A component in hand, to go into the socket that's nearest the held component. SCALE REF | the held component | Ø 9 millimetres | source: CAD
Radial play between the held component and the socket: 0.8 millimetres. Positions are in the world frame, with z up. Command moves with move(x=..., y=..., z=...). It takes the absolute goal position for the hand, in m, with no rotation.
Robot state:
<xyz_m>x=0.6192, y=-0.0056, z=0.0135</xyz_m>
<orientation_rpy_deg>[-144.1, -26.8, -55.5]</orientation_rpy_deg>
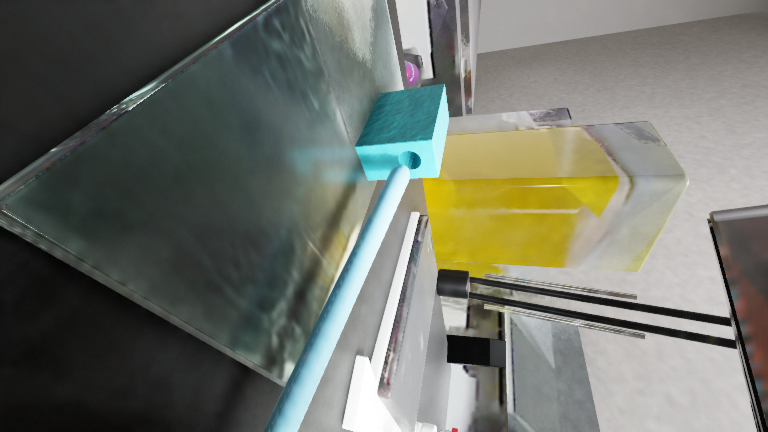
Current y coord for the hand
-0.0056
